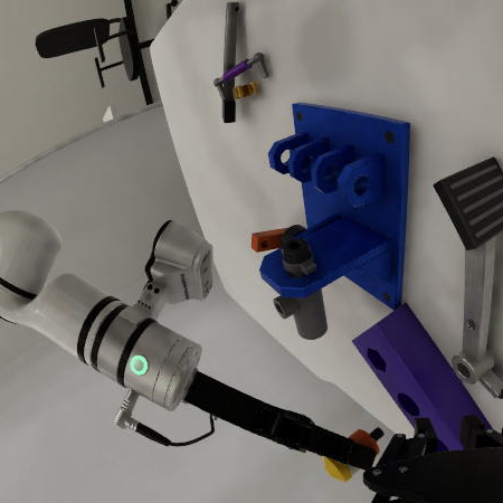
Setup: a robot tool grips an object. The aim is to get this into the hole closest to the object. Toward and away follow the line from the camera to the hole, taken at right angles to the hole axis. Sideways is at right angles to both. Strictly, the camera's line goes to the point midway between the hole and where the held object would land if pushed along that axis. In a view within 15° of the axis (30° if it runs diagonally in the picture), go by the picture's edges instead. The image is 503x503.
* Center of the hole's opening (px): (408, 404)
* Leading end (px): (380, 431)
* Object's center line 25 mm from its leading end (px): (358, 449)
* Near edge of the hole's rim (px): (413, 400)
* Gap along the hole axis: 31.8 mm
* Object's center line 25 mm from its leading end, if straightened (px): (358, 449)
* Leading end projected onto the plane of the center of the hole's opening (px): (406, 408)

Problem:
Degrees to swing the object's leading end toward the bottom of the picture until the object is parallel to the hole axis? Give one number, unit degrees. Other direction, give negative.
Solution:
0

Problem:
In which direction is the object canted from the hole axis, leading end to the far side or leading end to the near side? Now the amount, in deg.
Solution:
0°

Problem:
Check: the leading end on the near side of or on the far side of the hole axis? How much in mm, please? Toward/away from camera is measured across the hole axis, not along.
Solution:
Can't tell exactly from this view: probably between 1.0 mm to the far side and 11.0 mm to the far side. A closer look or another angle would help.
